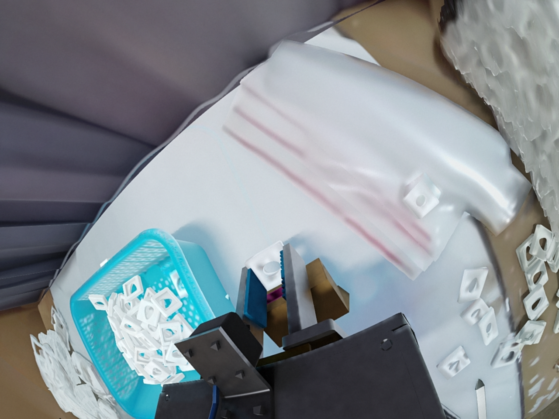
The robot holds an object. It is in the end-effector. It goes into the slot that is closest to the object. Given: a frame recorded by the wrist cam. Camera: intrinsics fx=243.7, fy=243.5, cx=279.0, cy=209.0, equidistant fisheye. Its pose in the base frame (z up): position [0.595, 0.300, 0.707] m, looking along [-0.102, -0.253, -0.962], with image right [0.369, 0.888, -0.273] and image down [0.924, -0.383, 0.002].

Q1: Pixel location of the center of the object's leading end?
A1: (282, 281)
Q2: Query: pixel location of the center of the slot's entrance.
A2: (282, 290)
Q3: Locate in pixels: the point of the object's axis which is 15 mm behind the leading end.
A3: (272, 266)
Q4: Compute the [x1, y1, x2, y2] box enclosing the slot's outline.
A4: [262, 275, 303, 305]
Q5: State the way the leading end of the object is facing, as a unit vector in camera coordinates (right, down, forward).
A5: [0.54, 0.84, 0.10]
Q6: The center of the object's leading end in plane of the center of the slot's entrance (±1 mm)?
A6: no
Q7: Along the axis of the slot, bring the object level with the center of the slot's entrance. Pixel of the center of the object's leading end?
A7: (286, 287)
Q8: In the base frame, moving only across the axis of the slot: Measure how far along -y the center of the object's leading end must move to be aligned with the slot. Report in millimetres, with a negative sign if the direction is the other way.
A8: 3.6
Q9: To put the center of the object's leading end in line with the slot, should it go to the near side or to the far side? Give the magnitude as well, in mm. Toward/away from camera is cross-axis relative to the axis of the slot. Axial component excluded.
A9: 0.5 mm to the near side
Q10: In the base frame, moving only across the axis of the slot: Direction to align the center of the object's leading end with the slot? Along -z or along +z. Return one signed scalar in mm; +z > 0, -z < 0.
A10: 2.1
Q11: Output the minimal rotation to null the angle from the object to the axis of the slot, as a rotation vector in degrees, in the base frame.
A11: [-1, 4, 0]
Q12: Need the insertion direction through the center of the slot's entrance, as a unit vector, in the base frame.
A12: [0.94, 0.13, -0.31]
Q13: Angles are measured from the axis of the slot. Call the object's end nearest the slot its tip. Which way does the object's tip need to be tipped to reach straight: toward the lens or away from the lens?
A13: Away from the lens, by 4°.
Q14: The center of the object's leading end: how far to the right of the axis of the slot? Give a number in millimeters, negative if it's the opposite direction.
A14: 4.3
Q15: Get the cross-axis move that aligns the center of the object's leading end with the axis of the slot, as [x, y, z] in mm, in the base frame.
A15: [1.2, -3.6, 2.1]
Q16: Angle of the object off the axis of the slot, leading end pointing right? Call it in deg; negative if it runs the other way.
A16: -1
